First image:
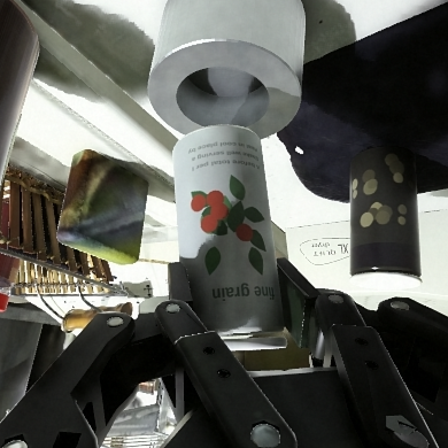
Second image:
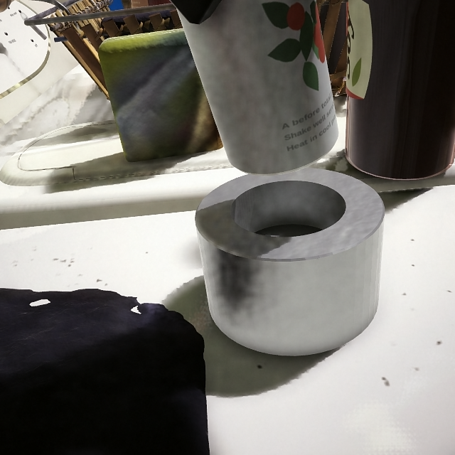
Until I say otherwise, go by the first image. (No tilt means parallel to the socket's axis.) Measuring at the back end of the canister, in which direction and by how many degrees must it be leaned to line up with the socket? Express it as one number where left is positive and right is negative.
+11°
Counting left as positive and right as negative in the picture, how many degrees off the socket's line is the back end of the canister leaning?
-11°
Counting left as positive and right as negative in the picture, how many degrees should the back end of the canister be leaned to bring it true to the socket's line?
11°
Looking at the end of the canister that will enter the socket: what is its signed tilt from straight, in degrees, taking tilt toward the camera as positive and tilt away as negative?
4°
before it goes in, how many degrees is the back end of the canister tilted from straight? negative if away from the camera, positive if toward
-4°
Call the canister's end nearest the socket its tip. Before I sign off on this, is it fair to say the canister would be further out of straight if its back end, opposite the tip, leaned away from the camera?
Yes
